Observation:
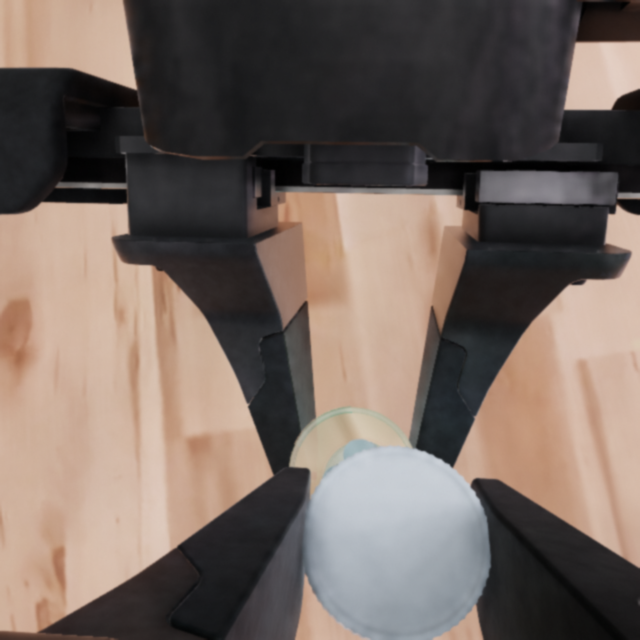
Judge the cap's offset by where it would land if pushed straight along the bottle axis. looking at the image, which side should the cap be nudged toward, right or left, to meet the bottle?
left
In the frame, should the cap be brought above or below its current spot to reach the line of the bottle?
Above
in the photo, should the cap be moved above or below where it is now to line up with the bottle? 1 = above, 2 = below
1
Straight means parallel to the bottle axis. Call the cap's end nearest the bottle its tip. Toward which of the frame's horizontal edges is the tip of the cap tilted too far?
Toward the bottom edge
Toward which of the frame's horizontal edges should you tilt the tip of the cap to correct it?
Toward the top edge
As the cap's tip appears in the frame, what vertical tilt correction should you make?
Tip tilted up
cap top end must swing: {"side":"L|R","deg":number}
{"side":"L","deg":4}
